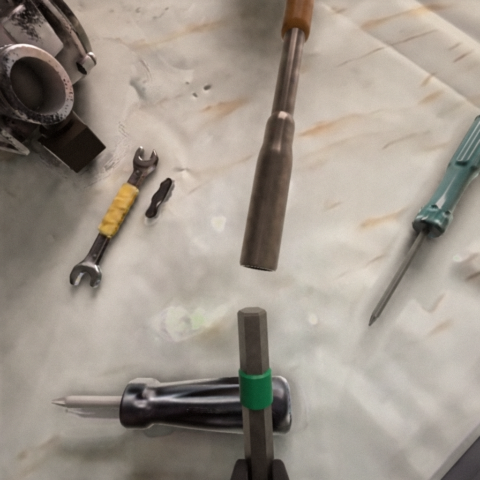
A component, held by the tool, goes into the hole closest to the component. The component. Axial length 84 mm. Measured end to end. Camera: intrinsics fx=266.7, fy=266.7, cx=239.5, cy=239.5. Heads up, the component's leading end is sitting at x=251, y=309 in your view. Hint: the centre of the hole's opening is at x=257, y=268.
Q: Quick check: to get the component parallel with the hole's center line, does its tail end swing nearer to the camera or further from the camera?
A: nearer
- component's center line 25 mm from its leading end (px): x=255, y=389
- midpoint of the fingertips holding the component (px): x=260, y=470
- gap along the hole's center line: 13.1 mm
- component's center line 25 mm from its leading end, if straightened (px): x=238, y=395
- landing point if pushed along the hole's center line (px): x=258, y=268
